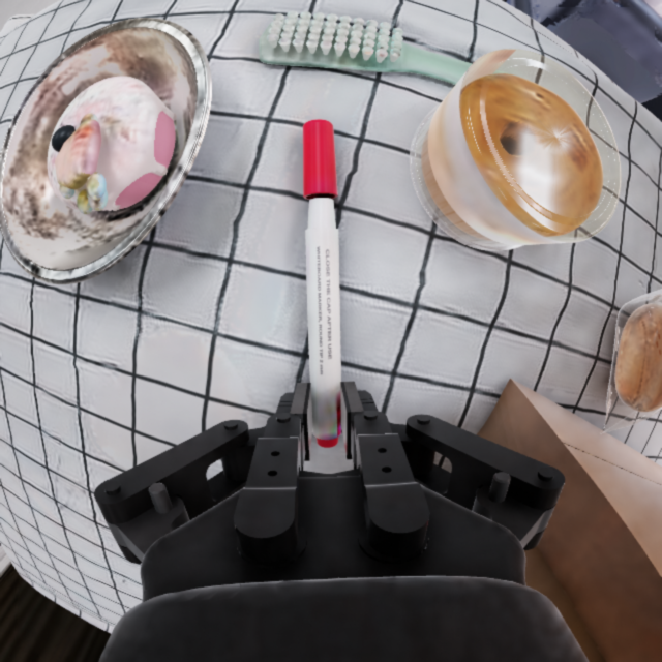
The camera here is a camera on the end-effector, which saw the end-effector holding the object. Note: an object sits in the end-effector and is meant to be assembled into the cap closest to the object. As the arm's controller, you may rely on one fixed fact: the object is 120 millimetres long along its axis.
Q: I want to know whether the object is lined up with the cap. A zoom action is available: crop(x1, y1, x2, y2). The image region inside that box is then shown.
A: crop(260, 170, 400, 310)
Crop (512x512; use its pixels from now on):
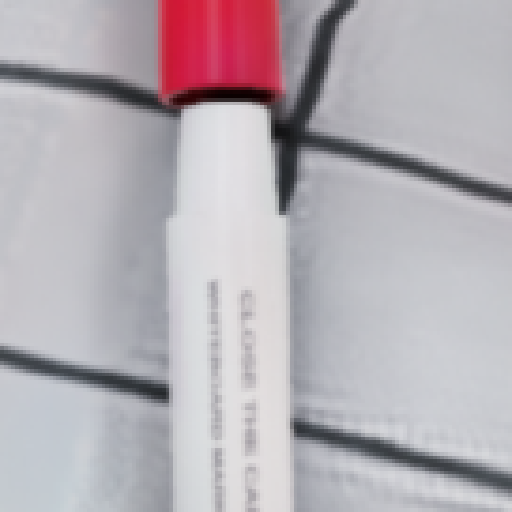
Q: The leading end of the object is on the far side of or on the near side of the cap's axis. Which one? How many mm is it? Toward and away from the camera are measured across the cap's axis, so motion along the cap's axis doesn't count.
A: Can't tell exactly from this view: probably between 5 mm to the near side and 5 mm to the far side. A closer look or another angle would help.
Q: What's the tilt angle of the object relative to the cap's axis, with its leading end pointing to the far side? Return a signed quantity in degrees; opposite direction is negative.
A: 1.2
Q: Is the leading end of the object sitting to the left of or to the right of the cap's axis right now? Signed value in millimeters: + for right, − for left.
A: 0
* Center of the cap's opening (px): [221, 98]
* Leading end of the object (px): [224, 110]
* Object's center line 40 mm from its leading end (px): [231, 424]
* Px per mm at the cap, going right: 7.9
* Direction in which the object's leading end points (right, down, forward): [-0.02, -0.98, -0.18]
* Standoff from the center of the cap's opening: 2 mm
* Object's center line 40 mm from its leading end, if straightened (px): [236, 424]
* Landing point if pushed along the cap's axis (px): [223, 95]
